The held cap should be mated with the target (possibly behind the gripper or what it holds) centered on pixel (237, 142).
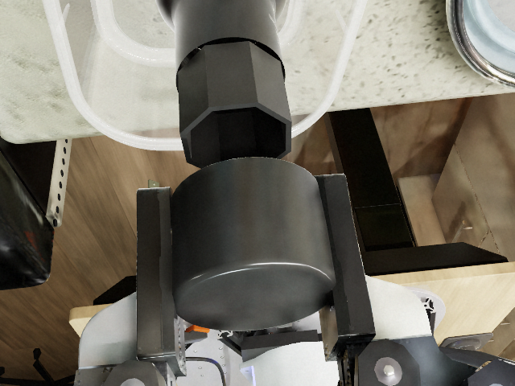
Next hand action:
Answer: It's lined up and straight, so guide it straight on.
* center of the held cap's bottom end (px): (245, 201)
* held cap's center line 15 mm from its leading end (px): (251, 260)
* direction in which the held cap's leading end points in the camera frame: [-0.09, -0.82, 0.56]
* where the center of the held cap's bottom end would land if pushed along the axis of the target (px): (239, 142)
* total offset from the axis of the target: 0.4 mm
